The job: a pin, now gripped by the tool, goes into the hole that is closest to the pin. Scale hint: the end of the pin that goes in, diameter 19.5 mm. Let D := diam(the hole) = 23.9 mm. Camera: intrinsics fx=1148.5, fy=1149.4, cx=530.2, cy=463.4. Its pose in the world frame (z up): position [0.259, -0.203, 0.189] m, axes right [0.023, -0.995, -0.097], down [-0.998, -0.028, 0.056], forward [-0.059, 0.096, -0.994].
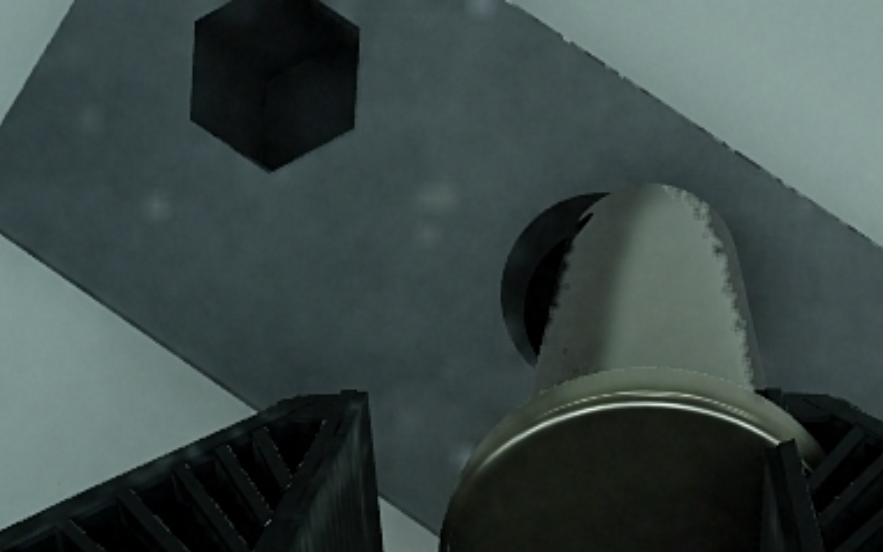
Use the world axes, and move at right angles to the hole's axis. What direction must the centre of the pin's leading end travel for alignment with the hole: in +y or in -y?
+y

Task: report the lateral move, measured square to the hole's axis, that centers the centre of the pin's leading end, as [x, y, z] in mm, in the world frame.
[-1.8, 5.8, 0.0]

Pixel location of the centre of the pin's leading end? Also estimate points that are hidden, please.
(648, 270)

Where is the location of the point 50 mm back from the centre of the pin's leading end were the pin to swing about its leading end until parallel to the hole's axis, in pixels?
(652, 189)

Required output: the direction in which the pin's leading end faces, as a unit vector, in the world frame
[0.40, 0.00, -0.92]

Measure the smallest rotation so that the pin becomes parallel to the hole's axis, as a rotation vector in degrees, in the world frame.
[0, 24, 0]

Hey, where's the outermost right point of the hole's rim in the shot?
(700, 292)

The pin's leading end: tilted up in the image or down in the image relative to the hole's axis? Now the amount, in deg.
Up, 24 degrees

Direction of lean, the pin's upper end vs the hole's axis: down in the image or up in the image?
Down

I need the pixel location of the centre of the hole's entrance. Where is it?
(599, 293)

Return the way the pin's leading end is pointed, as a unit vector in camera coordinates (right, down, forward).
[0.09, -0.45, 0.89]

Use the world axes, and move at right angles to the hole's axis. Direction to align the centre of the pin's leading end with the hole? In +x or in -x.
-x

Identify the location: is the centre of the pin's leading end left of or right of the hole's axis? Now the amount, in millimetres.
Right, 5.8 mm

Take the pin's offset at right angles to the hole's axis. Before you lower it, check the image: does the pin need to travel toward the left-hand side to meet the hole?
Yes

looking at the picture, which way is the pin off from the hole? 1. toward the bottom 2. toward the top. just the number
2

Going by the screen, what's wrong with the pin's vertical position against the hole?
It's high

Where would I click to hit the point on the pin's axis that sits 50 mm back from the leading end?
(647, 480)

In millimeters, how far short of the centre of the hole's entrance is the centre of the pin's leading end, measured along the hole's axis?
Can't tell exactly when looking along the axis: about 0 to 15 mm. A side view would settle it.

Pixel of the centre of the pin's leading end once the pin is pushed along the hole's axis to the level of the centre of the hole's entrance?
(648, 279)

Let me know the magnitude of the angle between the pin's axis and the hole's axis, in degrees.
24 degrees

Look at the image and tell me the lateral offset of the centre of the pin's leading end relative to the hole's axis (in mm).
6.0 mm
